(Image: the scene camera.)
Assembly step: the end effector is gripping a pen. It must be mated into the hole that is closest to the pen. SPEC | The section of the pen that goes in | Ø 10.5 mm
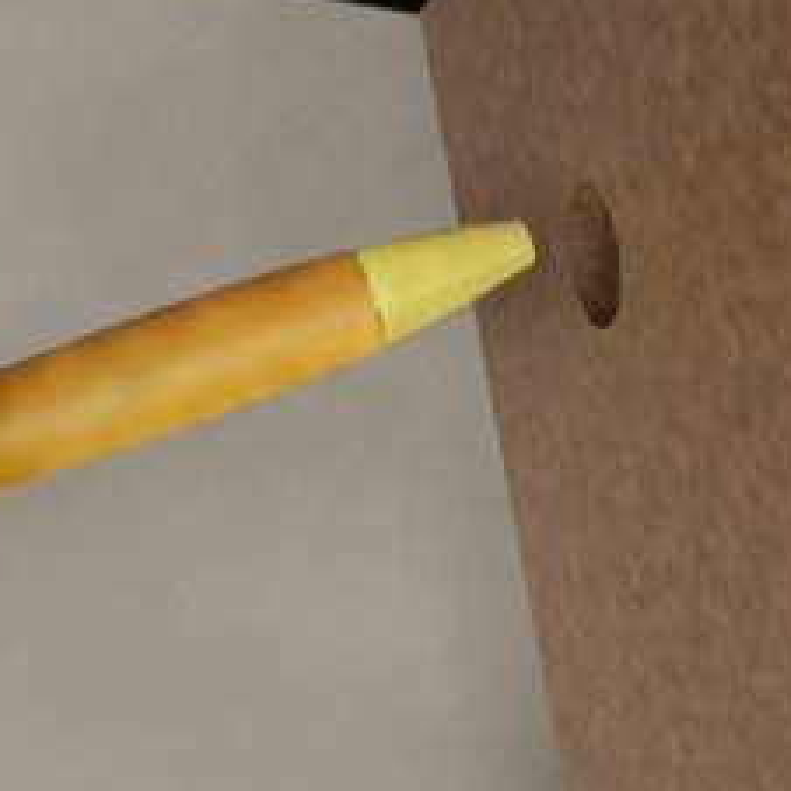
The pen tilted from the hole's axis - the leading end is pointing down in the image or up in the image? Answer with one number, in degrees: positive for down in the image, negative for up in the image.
-12

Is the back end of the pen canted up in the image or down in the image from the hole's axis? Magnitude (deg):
12° down

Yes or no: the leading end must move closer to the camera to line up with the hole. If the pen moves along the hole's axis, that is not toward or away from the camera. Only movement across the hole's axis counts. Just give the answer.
yes

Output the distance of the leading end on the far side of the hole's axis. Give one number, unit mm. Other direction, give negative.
10.2

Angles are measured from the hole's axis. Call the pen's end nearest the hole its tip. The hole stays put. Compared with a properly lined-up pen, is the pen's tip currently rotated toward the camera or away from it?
The tip is rotated 8° toward the camera.

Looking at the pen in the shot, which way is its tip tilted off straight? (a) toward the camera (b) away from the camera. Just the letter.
a
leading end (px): (527, 239)
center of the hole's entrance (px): (593, 254)
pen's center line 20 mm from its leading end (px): (318, 314)
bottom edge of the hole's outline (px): (603, 328)
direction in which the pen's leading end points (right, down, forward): [0.93, -0.34, 0.16]
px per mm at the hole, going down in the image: 11.5
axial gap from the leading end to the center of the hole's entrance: 2.3 mm
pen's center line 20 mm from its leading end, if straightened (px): (313, 269)
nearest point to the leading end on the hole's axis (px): (568, 258)
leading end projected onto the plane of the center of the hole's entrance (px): (552, 236)
